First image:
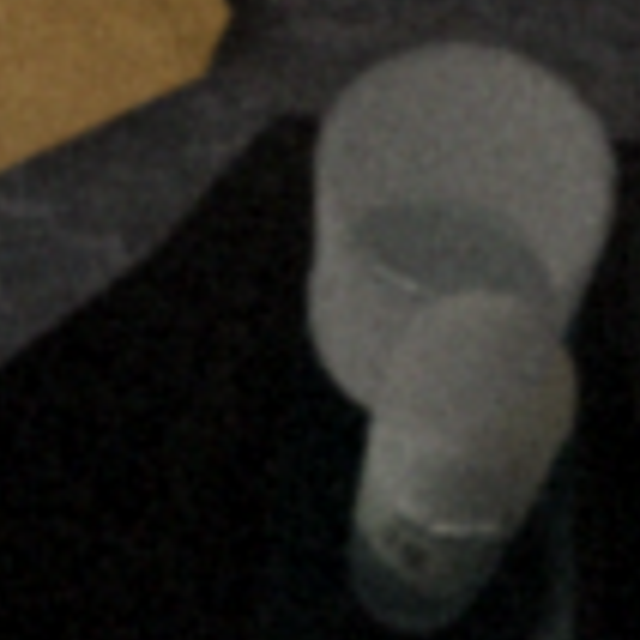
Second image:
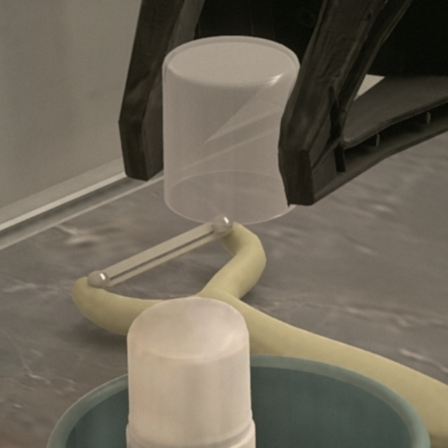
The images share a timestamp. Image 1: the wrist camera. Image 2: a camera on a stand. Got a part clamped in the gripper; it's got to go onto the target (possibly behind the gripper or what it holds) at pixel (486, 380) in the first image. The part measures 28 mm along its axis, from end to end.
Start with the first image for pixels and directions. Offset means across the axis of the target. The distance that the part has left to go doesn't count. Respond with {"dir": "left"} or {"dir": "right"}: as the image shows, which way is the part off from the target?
{"dir": "left"}
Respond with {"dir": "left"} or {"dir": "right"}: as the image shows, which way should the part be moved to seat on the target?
{"dir": "right"}
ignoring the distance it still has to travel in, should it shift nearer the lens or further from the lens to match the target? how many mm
further from the lens, 3.9 mm
